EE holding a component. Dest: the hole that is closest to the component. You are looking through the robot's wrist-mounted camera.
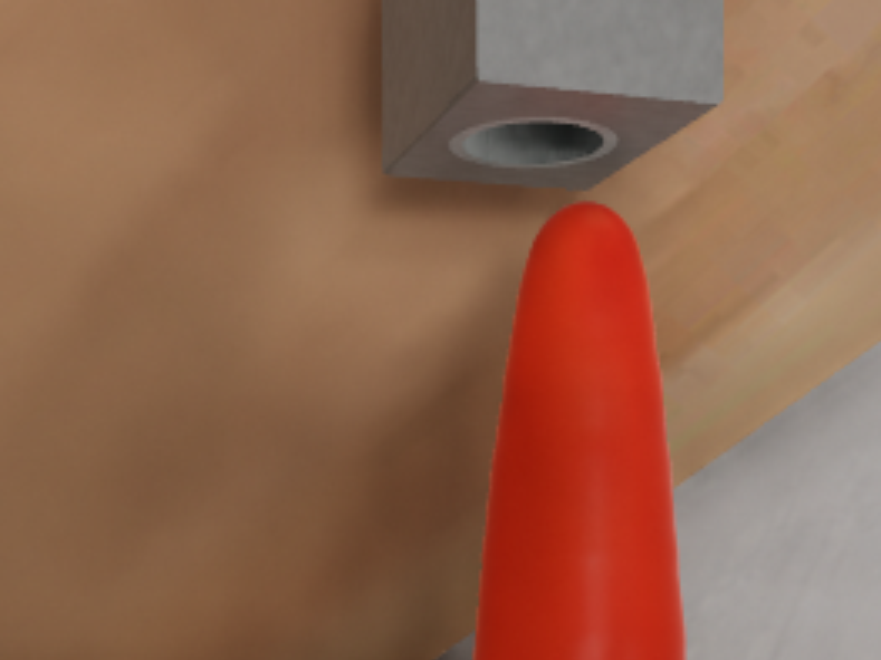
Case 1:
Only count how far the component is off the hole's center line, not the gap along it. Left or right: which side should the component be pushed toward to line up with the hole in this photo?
left

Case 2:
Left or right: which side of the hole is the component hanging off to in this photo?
right
